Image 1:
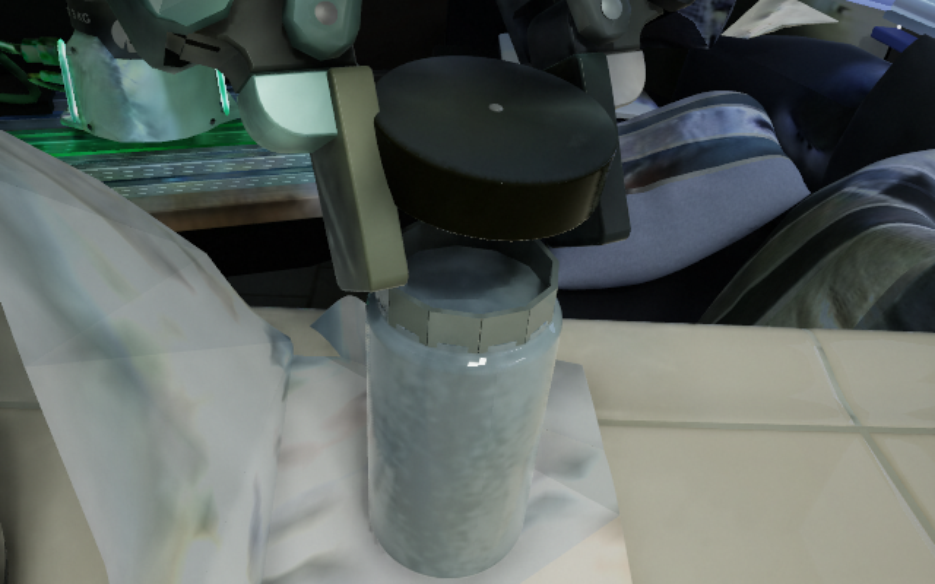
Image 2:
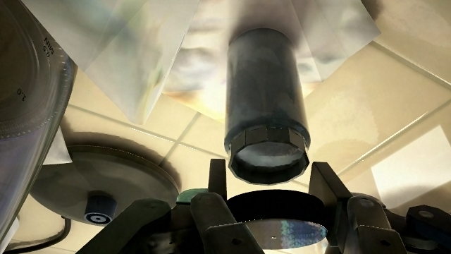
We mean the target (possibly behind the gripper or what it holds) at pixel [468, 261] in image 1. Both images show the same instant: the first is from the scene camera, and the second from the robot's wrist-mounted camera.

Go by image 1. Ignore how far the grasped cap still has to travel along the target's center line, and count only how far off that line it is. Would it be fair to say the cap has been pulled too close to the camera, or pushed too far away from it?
pulled

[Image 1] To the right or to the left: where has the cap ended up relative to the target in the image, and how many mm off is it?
To the right, 1.3 mm

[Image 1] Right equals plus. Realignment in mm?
-1.3 mm

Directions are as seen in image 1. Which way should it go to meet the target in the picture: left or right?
Left

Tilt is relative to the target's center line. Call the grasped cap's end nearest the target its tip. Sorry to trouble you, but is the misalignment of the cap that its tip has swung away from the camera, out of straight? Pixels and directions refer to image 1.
Yes

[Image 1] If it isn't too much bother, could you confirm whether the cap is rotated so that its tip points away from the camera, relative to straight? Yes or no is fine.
Yes

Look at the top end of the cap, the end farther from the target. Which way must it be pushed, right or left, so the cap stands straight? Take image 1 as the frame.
Left
